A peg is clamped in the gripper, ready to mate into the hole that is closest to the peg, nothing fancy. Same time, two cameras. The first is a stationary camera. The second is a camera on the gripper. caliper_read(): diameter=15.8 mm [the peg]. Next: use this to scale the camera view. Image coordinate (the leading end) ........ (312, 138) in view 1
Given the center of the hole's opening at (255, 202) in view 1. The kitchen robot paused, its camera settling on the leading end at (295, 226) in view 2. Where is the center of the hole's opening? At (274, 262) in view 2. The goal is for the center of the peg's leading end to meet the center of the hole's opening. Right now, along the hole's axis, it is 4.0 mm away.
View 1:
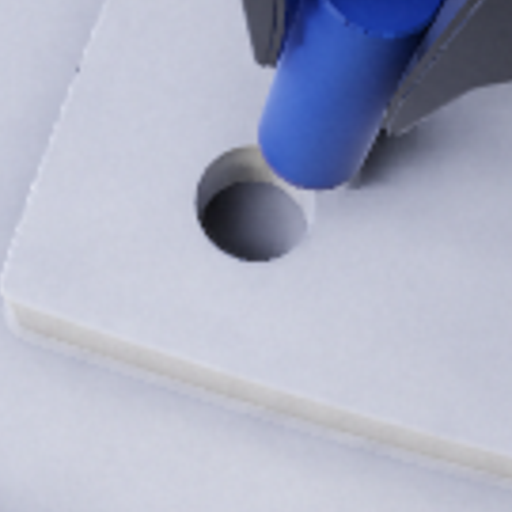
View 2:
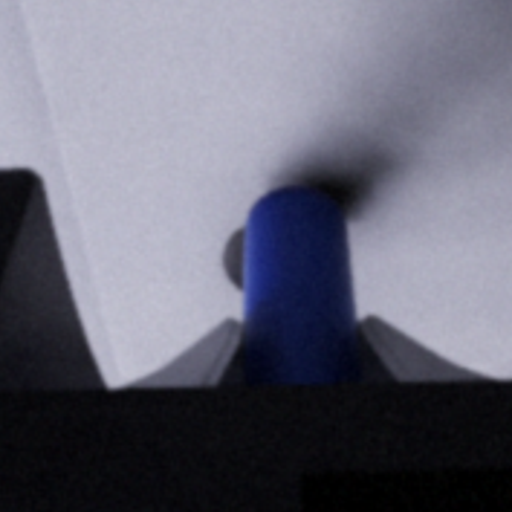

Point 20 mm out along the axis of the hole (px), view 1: (258, 148)
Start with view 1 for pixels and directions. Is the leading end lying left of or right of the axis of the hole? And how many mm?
Right, 7.2 mm
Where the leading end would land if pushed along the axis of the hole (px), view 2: (297, 209)
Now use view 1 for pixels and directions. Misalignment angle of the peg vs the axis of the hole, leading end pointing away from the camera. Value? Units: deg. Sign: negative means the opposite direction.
-0.9
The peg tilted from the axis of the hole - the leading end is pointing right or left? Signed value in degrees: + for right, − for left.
-5.8
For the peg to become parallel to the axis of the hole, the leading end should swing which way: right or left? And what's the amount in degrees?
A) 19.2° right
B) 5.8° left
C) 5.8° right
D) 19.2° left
C
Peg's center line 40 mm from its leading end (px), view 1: (366, 8)
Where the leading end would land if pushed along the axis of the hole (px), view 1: (310, 149)
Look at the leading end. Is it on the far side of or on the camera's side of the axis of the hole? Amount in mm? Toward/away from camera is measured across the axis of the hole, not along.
Far side, 8.9 mm
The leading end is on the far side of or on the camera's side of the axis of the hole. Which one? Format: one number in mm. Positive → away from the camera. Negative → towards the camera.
+8.9
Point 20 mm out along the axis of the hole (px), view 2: (263, 358)
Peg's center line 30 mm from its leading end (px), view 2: (302, 373)
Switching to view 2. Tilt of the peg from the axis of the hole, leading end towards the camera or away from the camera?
Away
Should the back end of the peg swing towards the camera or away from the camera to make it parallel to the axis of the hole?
Away
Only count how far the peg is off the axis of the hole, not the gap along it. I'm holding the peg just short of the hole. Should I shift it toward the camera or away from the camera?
I should shift it away from the camera.
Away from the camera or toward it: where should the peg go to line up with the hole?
Away from it
